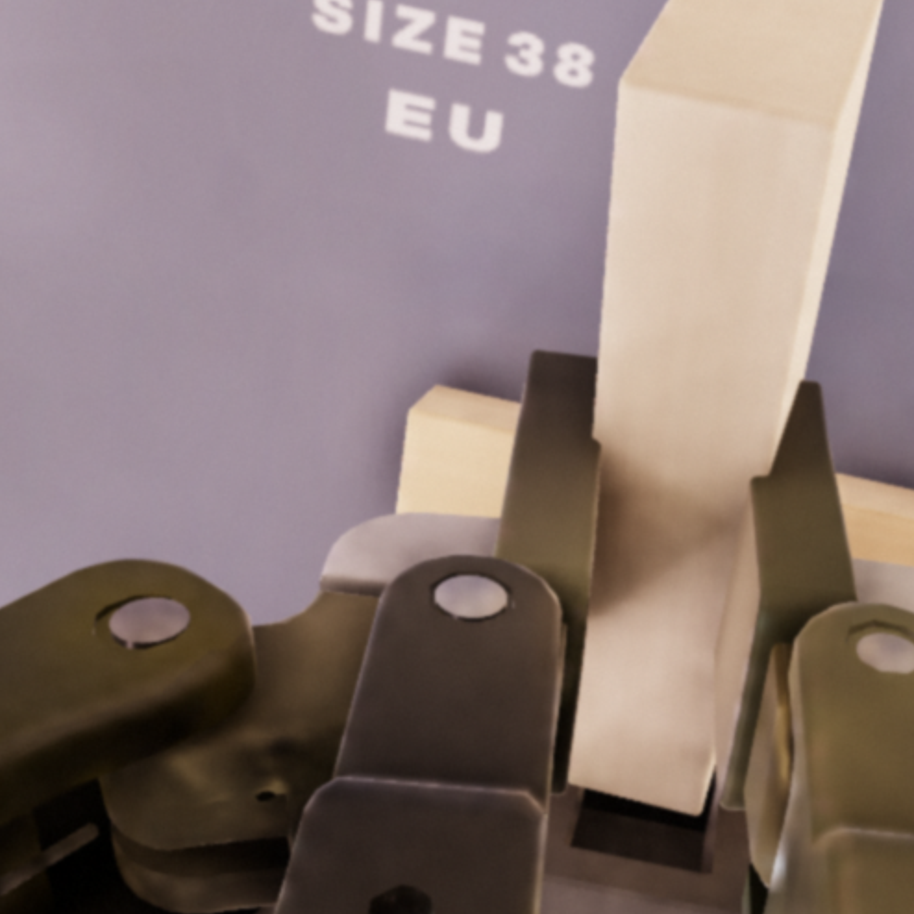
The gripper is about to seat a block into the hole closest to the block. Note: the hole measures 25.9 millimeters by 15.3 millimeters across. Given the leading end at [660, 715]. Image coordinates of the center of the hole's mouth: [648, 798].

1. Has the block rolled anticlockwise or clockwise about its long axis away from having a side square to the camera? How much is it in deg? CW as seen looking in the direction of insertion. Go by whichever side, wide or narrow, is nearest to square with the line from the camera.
Clockwise, 7°

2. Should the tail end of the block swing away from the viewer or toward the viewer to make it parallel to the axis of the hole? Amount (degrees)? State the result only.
Away, 23°

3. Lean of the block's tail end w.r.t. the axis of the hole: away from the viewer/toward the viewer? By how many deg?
Toward, 23°

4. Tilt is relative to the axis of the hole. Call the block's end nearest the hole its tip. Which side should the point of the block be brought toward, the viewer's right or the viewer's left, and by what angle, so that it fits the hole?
The viewer's left, 2°

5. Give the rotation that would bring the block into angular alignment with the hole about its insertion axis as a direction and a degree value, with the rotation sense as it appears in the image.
anticlockwise 6 deg

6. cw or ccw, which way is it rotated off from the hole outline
cw

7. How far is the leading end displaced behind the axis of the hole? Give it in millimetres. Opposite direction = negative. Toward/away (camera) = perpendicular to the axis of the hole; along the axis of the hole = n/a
6.1

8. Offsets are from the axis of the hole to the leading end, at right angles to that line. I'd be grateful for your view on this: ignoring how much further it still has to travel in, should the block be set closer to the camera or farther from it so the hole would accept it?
closer

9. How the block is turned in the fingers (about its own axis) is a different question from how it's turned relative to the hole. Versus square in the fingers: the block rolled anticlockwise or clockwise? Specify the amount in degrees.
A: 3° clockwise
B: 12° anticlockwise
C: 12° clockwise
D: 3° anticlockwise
C

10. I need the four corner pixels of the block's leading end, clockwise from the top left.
[625, 623], [746, 653], [699, 819], [565, 785]

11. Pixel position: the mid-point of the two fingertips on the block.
[668, 463]

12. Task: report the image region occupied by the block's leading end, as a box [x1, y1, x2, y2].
[565, 623, 746, 819]

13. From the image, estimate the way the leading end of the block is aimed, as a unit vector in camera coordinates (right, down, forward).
[-0.10, 0.66, 0.75]

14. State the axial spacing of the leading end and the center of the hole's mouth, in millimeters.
7.2 mm

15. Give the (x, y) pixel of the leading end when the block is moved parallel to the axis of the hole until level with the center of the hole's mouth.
[648, 771]

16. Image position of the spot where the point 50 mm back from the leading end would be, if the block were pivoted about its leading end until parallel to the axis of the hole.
[756, 257]

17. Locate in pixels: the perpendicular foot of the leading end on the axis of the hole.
[661, 741]
